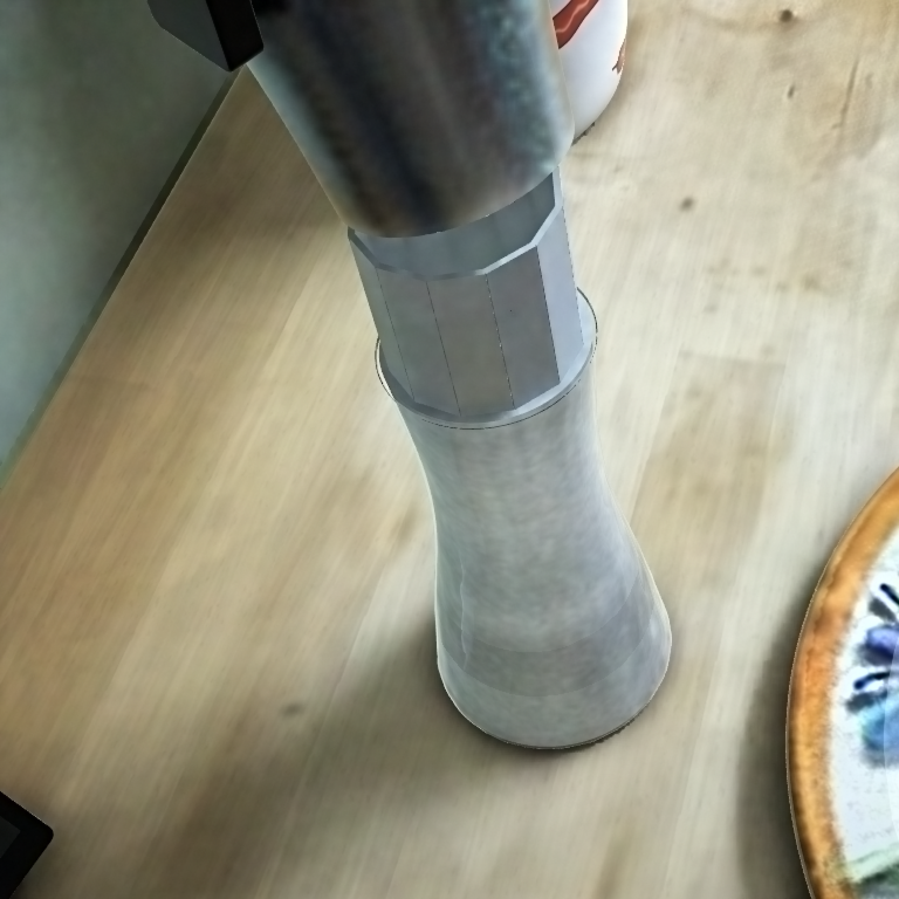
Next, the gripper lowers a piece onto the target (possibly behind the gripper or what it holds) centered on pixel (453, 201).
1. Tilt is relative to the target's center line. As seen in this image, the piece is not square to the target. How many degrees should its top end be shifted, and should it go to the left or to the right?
7.8 degrees, to the right

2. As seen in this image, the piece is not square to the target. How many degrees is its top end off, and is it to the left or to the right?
7.8 degrees, to the left

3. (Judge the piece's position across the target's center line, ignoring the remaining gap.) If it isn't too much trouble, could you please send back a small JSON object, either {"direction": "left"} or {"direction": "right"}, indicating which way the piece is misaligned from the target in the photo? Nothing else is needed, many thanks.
{"direction": "right"}

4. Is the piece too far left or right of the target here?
right

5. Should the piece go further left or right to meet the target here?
left

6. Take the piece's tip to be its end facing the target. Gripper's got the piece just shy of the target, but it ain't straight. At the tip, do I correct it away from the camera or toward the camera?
Away

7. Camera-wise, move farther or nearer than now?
Nearer
